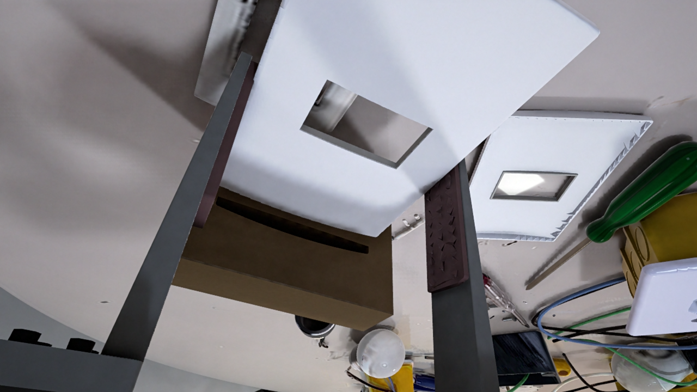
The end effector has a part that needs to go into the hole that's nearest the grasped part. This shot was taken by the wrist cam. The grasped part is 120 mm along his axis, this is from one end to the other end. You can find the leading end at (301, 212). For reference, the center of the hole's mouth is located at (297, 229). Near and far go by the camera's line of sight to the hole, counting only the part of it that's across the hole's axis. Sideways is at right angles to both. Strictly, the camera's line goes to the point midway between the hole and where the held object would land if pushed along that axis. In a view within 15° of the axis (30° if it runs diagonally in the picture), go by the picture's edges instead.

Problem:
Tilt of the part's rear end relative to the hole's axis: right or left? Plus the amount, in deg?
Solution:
1° left
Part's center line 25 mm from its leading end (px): (324, 181)
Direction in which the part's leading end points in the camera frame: [-0.46, 0.54, 0.71]
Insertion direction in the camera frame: [-0.48, 0.53, 0.70]
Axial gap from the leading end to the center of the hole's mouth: 14.9 mm
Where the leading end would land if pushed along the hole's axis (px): (290, 227)
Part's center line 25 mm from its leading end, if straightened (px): (325, 182)
